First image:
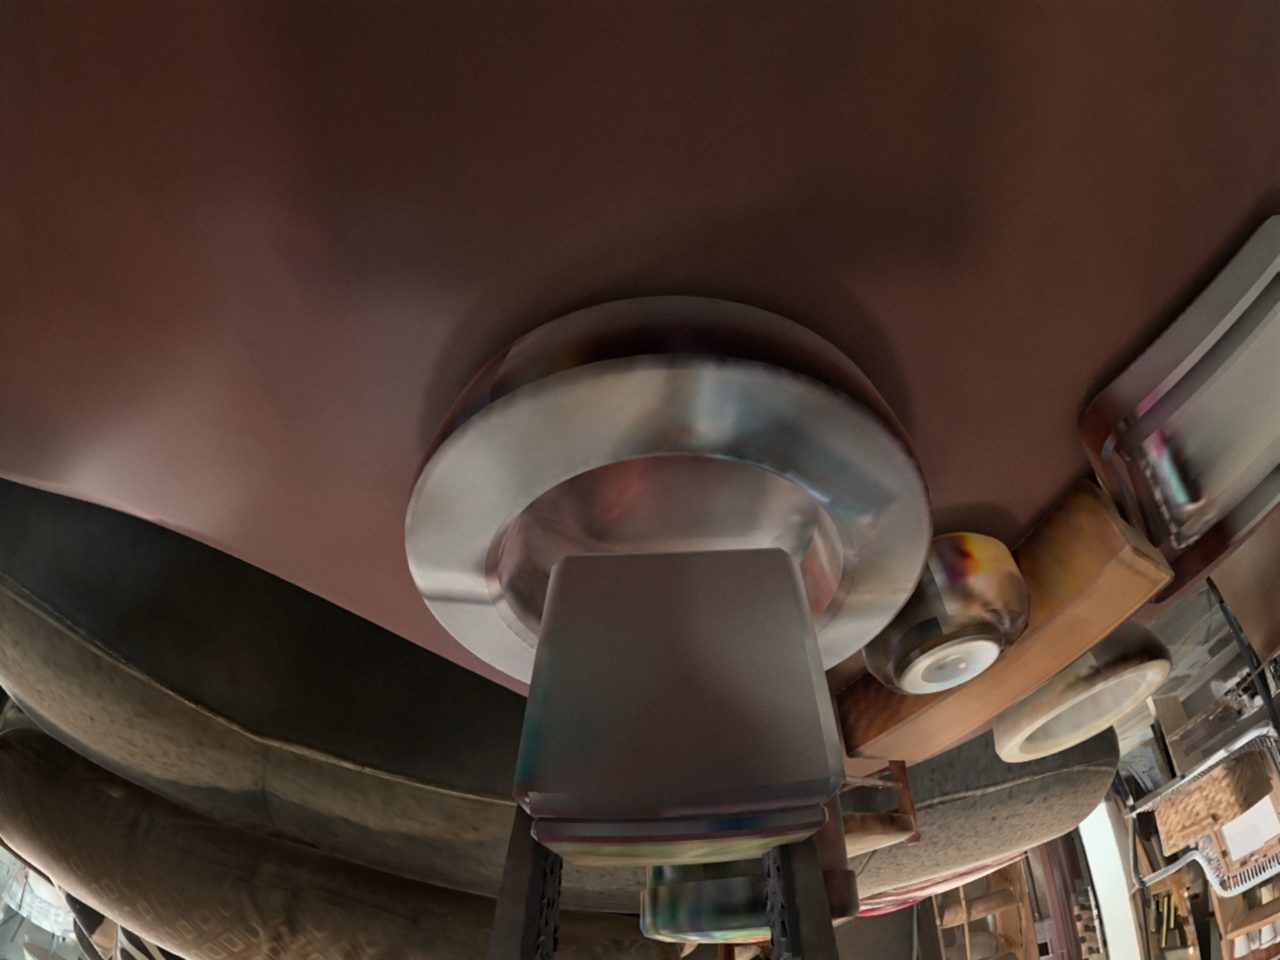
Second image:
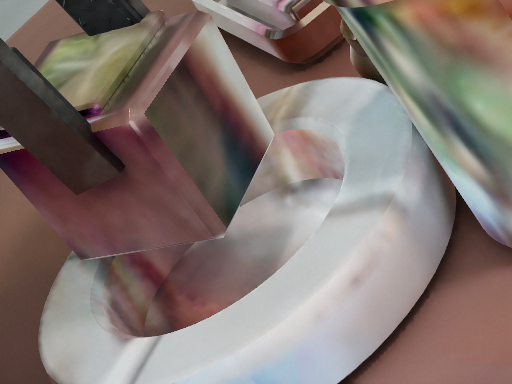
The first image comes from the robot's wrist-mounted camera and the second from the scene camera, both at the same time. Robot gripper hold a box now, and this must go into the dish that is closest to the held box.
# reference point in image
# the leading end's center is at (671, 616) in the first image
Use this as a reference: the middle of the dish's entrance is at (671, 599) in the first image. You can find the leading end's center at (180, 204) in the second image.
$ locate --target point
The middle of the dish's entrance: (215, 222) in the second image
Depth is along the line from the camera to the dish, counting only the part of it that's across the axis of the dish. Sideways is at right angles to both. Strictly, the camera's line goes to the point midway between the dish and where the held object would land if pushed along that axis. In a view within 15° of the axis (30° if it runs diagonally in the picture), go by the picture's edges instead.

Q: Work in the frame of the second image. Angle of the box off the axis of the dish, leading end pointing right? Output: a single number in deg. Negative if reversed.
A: -4

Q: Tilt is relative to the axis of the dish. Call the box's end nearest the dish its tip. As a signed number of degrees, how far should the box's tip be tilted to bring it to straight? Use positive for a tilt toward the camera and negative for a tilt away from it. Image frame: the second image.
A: +2°

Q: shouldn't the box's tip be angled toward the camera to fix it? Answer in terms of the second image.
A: yes

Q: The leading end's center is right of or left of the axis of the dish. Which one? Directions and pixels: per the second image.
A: Left

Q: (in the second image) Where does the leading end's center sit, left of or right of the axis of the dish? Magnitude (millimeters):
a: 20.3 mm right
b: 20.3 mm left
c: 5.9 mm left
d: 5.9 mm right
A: c

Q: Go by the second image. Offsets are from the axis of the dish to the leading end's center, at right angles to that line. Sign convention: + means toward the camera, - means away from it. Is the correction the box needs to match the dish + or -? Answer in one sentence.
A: The correction is +.

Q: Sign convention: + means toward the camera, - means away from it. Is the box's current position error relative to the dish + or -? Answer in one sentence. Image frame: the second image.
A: The error is -.
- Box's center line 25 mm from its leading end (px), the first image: (676, 702)
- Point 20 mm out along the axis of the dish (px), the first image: (673, 658)
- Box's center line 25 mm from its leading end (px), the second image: (144, 151)
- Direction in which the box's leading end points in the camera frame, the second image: [0.47, 0.74, 0.48]
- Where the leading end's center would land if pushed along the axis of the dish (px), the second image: (198, 227)
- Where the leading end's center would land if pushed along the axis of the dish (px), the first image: (670, 582)
